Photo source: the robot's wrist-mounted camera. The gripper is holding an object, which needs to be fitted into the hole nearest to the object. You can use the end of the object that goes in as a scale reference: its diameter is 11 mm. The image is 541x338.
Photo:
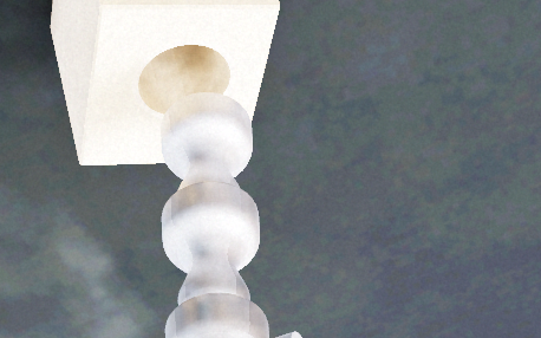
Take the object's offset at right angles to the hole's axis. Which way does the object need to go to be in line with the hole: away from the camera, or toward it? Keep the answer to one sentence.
It needs to go away from the camera.
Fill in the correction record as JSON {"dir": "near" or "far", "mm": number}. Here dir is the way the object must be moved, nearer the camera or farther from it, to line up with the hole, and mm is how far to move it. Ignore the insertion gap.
{"dir": "far", "mm": 1.4}
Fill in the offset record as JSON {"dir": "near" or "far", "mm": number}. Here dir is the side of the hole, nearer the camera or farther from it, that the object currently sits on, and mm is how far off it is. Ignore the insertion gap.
{"dir": "near", "mm": 1.4}
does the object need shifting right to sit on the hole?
no
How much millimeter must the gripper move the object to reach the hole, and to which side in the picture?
1.0 mm to the left
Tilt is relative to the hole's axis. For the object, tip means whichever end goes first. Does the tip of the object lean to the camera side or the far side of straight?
It leans to the far side, by 8°.
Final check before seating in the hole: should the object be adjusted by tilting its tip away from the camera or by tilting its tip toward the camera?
It should be adjusted by tilting its tip 8° toward the camera.
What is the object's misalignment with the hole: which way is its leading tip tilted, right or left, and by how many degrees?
Right, 9 degrees
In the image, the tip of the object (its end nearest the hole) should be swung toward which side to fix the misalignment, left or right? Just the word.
left
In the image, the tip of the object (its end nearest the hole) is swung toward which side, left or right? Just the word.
right
